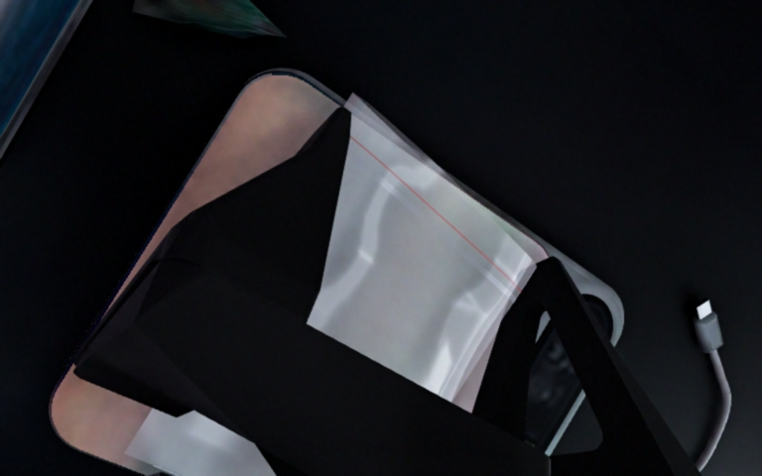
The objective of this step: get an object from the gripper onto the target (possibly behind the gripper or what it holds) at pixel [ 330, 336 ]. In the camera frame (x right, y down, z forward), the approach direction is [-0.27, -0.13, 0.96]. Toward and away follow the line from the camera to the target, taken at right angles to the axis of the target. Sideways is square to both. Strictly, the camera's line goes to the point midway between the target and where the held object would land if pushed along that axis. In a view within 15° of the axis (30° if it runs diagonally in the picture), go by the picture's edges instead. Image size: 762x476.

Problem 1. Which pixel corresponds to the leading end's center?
[354, 342]
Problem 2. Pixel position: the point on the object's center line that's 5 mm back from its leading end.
[358, 349]
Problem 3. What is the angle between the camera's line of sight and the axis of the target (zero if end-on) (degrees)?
21 deg
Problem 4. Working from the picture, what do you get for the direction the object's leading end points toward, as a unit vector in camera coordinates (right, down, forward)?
[-0.30, -0.20, 0.93]
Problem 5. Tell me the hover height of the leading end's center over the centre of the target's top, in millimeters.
15.6 mm
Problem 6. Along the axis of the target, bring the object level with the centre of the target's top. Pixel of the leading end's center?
[343, 326]
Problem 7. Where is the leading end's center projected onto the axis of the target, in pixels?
[339, 353]
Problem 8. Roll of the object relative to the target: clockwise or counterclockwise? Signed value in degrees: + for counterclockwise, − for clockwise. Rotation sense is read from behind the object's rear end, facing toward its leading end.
-1
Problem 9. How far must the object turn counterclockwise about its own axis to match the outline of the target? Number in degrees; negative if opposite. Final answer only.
1
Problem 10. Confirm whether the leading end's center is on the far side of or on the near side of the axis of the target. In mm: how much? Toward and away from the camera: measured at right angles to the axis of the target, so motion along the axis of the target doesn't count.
near side, 0.4 mm
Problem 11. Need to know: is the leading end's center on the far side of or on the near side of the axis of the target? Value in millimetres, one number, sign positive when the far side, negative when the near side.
-0.4
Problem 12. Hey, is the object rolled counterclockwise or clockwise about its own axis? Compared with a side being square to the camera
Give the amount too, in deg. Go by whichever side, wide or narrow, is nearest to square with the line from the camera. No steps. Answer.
counterclockwise, 25 deg
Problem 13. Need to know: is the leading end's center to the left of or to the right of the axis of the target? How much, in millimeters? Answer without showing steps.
right, 5.2 mm
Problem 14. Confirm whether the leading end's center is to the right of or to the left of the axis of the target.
right
